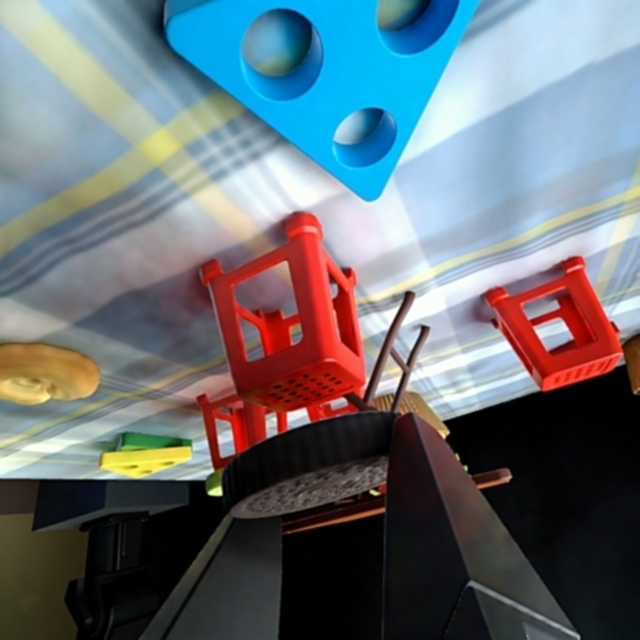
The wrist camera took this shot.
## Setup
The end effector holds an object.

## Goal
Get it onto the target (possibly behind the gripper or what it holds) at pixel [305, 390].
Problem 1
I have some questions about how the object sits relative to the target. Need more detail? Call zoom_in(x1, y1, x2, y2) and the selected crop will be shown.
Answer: zoom_in(120, 220, 460, 560)
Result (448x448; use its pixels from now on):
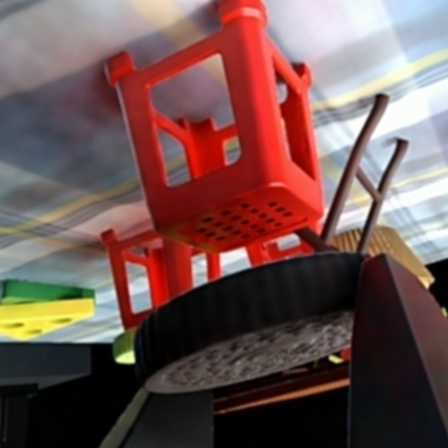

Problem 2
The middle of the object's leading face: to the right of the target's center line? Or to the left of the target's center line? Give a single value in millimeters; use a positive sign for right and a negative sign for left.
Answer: 0.7

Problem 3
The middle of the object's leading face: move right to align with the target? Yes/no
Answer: No

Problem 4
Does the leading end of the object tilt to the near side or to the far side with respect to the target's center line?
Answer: Far side

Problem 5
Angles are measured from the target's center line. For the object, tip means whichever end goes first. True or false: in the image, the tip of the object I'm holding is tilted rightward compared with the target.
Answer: False

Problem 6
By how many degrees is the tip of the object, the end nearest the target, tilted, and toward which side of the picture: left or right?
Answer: 3° to the left

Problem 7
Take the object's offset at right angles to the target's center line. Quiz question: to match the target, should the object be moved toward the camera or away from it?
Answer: Away from it

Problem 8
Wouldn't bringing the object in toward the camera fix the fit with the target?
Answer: No
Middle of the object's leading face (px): x=264, y=303
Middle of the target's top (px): x=244, y=225
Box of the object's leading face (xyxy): [133, 247, 386, 346]
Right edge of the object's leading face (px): x=386, y=269
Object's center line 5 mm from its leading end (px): x=271, y=333
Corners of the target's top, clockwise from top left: x=143, y=232, x=280, y=180, x=331, y=218, x=218, y=257
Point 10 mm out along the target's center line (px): x=254, y=273
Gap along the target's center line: 17.0 mm
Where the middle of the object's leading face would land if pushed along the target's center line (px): x=246, y=214
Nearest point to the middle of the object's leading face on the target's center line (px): x=261, y=310
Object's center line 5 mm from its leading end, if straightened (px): x=269, y=333
